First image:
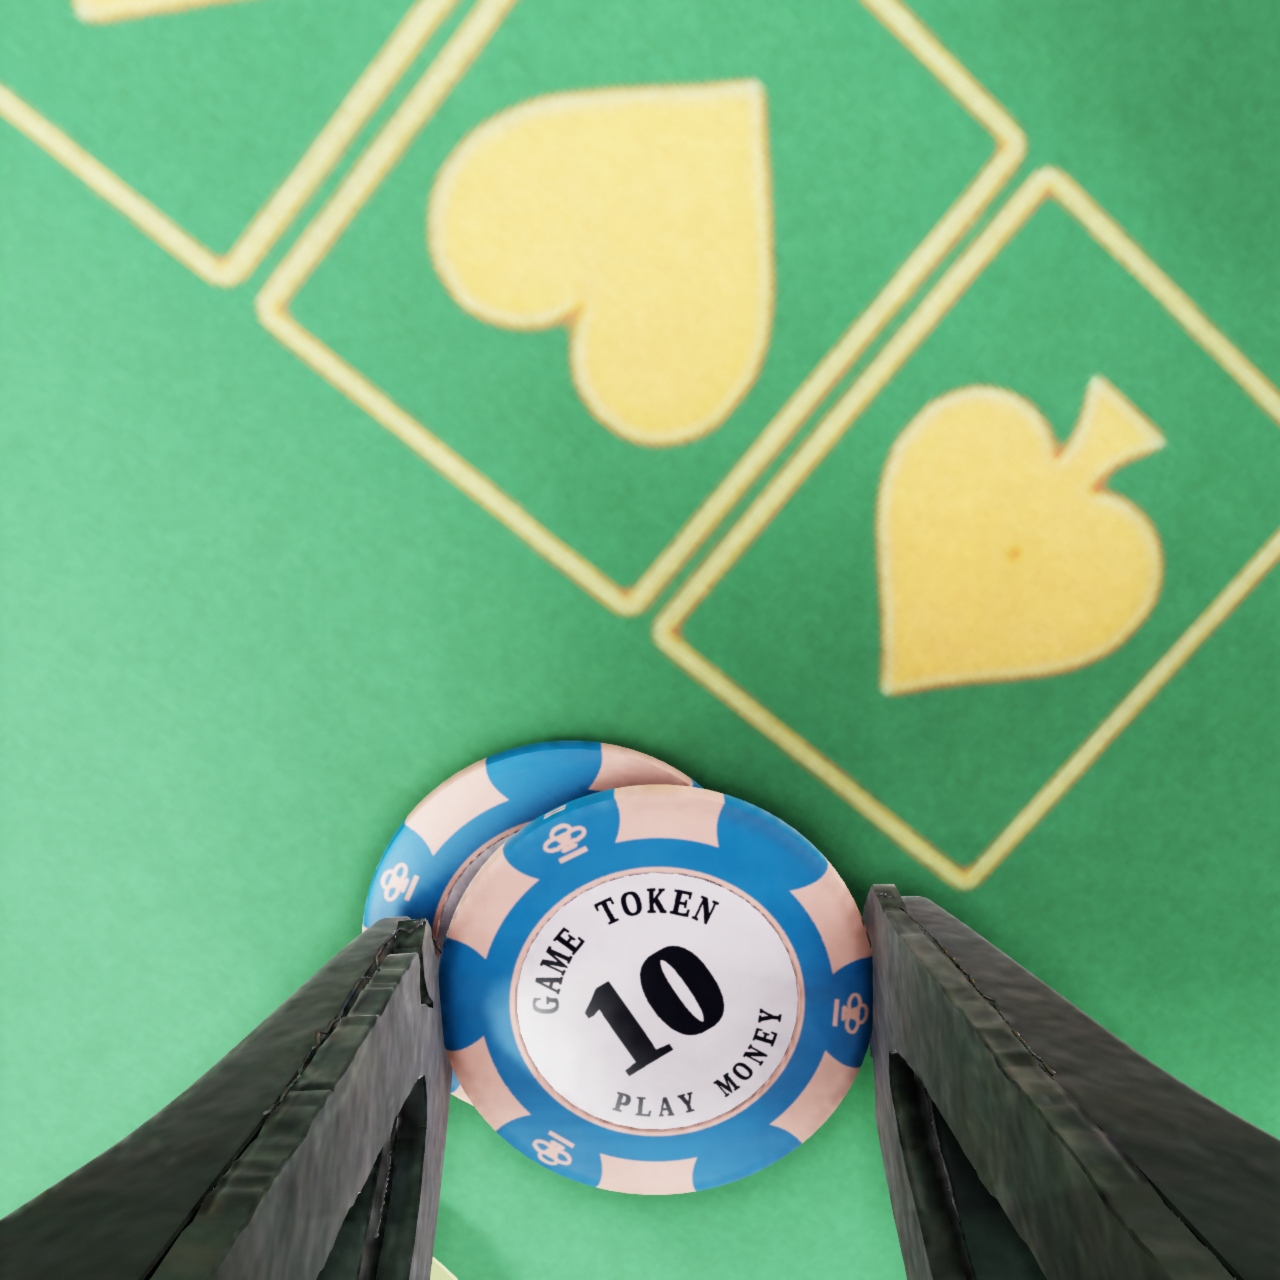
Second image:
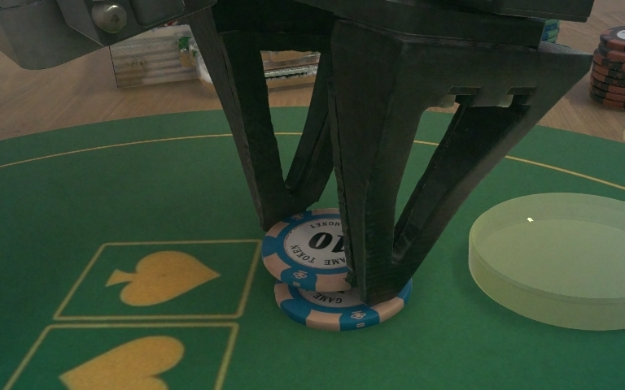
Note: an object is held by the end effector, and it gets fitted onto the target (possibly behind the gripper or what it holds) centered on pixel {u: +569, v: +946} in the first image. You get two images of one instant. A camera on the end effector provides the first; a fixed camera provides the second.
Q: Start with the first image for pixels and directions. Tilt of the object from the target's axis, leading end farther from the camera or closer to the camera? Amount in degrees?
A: 0.5° farther
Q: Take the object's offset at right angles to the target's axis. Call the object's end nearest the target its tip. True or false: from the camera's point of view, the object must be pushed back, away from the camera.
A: False
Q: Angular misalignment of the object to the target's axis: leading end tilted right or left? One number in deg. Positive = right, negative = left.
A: 3.8
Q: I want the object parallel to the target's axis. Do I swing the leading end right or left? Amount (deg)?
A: 3.8° left
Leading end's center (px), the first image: [656, 985]
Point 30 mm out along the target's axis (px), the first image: [571, 1163]
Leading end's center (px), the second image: [329, 251]
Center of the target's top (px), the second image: [342, 279]
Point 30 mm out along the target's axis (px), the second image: [336, 186]
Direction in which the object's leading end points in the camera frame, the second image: [0.04, 0.86, 0.50]
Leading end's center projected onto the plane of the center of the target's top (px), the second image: [330, 266]
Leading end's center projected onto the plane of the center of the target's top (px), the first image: [651, 957]
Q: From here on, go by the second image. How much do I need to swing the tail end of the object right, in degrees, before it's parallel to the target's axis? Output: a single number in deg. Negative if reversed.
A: -2.0
